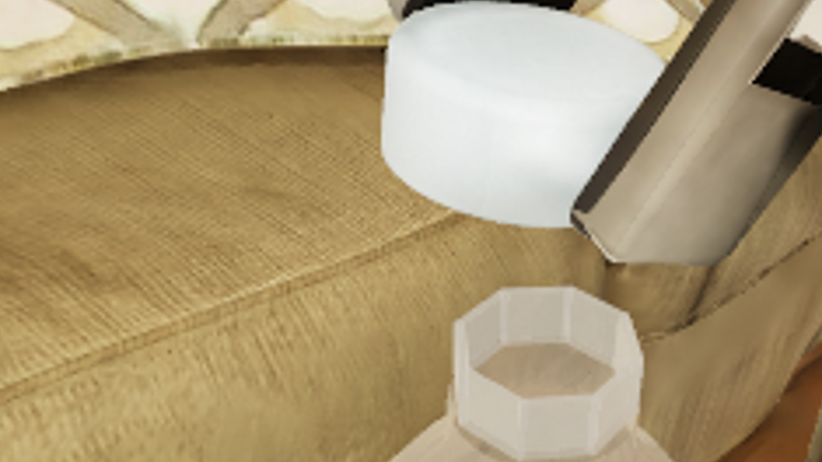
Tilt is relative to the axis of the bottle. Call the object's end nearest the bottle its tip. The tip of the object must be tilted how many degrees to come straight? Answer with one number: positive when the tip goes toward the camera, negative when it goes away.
-4°
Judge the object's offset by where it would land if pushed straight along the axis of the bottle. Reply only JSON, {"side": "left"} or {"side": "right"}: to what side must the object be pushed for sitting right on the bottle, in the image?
{"side": "right"}
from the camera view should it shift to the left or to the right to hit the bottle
to the right
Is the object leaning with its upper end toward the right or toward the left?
Its upper end is leaning toward the right.
